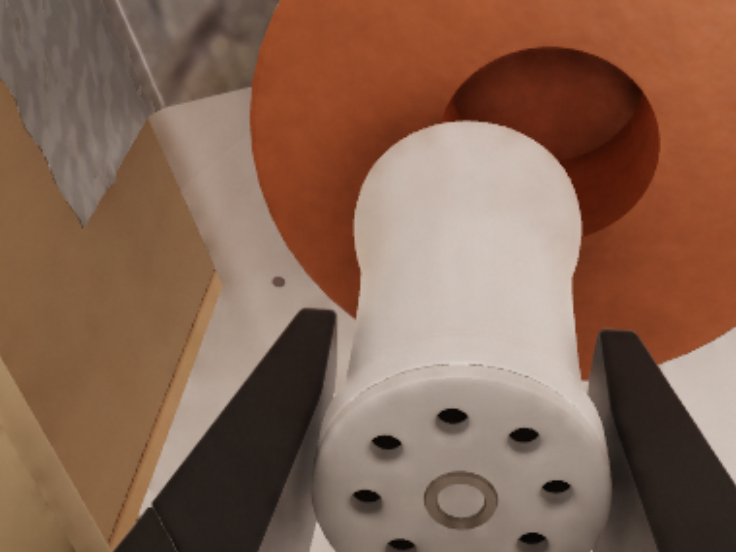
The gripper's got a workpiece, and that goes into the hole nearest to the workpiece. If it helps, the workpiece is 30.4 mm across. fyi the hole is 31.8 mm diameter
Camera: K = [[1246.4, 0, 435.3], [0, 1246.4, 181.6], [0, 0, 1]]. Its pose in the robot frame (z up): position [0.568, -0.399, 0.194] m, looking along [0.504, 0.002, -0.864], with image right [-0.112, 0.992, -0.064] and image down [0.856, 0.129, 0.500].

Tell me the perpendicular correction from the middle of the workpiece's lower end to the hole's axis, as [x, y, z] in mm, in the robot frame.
[-4.8, 10.5, 0.0]
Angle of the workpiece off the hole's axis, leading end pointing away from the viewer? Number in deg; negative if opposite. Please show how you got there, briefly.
Leading end at (467,216)
50 mm back along its center line: (461,462)
If it were straight, that would be at (447,474)
The difference has a component of 12.1 px toward the viewer
At about 7.4 px/mm, that's 12.1 / 7.4 = 1.6 mm
Its rear end leans asin(1.6 / 50) = 2° that way, so its leading end points away from the viewer
Answer: 2
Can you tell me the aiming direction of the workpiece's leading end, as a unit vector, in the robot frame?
[0.04, -0.03, -1.00]
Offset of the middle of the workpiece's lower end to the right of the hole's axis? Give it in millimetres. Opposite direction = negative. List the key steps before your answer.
Leading end at (467,216), hole at (547,148)
Gap along the axis ≈ 13.5 mm
Pushed straight in, it lands at (471,168)
Its miss has a component of 75.9 px to the left
Scale that way ≈ 6.92 px/mm
Offset = 75.9 / 6.92 = 11.0 mm
Answer: -11.0
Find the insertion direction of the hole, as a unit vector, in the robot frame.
[0.00, 0.00, -1.00]
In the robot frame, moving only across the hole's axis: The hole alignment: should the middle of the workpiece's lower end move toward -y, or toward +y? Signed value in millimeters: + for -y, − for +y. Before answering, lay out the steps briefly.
Move to the right ≈ 11.0 mm, along [-0.12, 0.99, 0.00]
Move away from the viewer ≈ -3.5 mm, along [0.99, 0.12, 0.00]
y: 11.0 × 0.99 + -3.5 × 0.12 = 10.5 mm
Answer: -10.5
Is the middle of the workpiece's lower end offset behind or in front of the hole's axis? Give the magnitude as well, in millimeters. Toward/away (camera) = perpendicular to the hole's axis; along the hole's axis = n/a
Behind, 3.5 mm
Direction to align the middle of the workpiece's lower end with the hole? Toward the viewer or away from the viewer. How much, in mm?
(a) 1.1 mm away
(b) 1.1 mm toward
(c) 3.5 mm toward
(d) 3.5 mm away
c
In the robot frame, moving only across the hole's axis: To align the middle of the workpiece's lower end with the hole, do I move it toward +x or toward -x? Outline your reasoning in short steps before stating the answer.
Move to the right ≈ 11.0 mm, along [-0.12, 0.99, 0.00]
Move away from the viewer ≈ -3.5 mm, along [0.99, 0.12, 0.00]
x: 11.0 × -0.12 + -3.5 × 0.99 = -4.8 mm
Answer: -x
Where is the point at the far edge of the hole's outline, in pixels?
(543,242)
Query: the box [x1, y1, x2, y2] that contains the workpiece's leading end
[357, 116, 578, 308]
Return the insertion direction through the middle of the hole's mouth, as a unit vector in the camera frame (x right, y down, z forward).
[0.06, -0.50, 0.86]
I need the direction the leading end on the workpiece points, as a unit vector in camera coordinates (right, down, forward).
[0.03, -0.47, 0.88]
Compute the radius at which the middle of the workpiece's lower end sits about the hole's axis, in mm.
11.5 mm
